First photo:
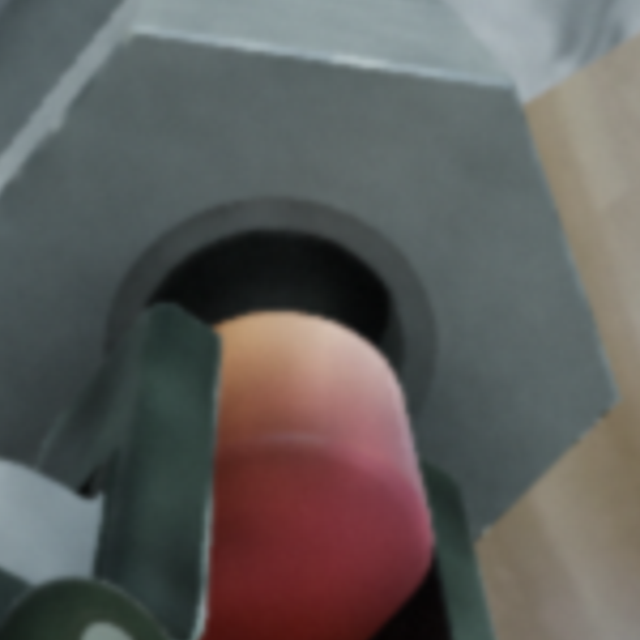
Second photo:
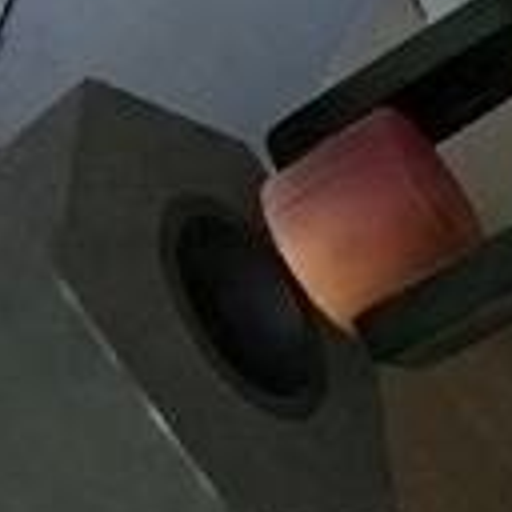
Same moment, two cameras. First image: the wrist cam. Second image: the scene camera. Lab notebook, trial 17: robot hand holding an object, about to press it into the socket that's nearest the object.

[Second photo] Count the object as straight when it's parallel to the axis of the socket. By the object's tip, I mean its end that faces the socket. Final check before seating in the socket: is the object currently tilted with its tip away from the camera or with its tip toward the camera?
It is tilted with its tip 4° toward the camera.
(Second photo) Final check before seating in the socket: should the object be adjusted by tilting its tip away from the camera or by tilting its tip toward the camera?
It should be adjusted by tilting its tip 4° away from the camera.
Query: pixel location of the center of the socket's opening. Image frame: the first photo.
(270, 352)
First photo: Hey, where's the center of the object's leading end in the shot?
(274, 421)
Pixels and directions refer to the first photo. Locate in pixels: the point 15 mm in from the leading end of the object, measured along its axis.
(281, 529)
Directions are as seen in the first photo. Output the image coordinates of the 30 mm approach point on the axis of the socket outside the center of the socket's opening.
(282, 531)
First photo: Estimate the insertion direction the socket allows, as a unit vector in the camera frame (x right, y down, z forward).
[0.01, -0.28, 0.96]
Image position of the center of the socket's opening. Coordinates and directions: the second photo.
(248, 303)
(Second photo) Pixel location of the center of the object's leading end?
(319, 258)
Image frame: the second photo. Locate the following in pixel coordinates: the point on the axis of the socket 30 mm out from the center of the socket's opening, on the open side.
(428, 193)
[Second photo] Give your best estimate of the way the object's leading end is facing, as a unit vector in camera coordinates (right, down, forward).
[-0.81, 0.49, 0.31]
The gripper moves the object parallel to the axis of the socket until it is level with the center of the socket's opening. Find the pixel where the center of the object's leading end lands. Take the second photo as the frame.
(249, 301)
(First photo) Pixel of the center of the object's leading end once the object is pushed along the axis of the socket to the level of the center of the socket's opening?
(270, 358)
